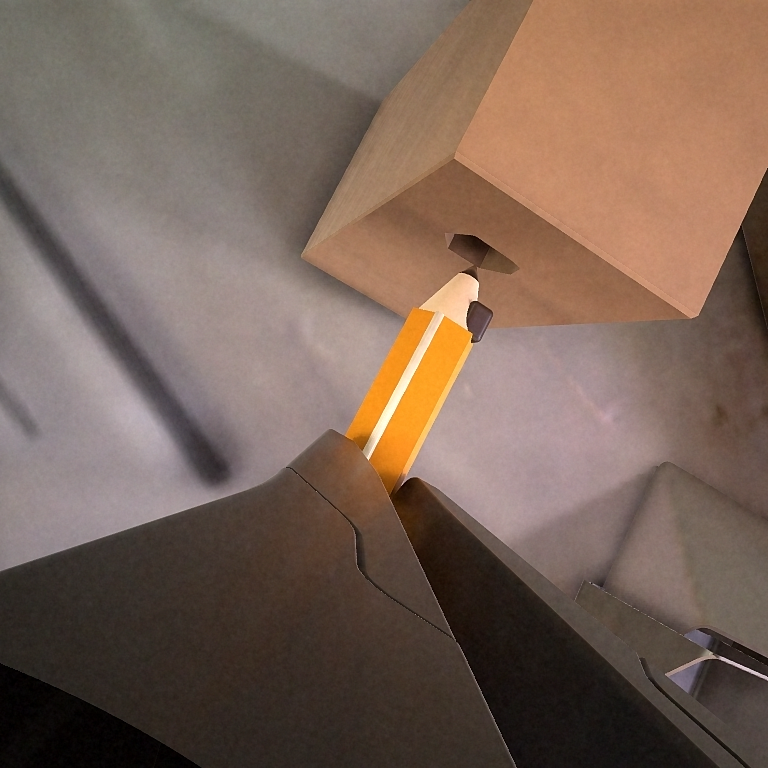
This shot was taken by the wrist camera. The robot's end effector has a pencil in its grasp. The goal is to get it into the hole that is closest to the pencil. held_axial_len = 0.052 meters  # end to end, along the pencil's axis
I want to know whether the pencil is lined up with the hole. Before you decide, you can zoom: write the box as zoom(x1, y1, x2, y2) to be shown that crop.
zoom(250, 130, 580, 460)
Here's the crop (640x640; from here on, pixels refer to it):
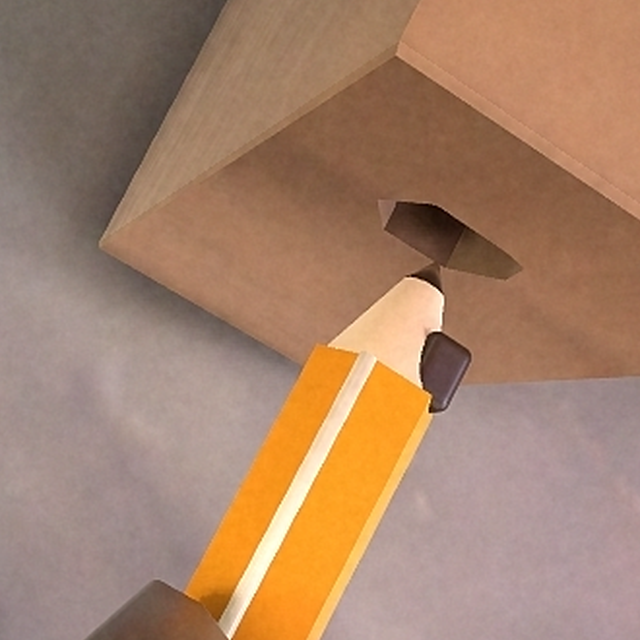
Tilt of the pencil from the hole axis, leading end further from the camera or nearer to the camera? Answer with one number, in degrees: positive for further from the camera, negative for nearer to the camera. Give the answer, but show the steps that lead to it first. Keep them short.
If it were straight, the pencil would be seen about 73° from end-on
It's seen about 69° from end-on
Its tail end leans 73 - 69 = 4° nearer to the camera, so its leading end points further from the camera
Answer: 4
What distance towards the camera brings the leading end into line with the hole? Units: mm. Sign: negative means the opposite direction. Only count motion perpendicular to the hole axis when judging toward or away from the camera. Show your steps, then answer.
Leading end at [438, 259], hole at [445, 240]
Gap along the axis ≈ 1.4 mm
Pushed straight in, it lands at [447, 242]
Its miss has a component of 0.8 px further from the camera
Scale that way ≈ 4.48 px/mm
Offset = 0.8 / 4.48 = 0.2 mm
Answer: 0.2
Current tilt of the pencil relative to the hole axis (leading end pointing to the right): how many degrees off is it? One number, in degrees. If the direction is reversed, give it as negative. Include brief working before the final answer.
Leading end at [438, 259]
20 mm back along its center line: [309, 507]
If it were straight, that would be at [312, 511]
The difference has a component of 4.0 px to the left
At about 14.56 px/mm, that's 4.0 / 14.56 = 0.3 mm
Its tail end leans asin(0.3 / 20) = 1° that way, so its leading end points to the right
Answer: 1
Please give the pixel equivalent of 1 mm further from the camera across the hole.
4.5
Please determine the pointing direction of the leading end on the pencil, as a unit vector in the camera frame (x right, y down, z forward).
[0.46, -0.87, 0.16]
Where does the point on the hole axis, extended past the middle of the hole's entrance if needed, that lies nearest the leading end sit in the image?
[436, 257]
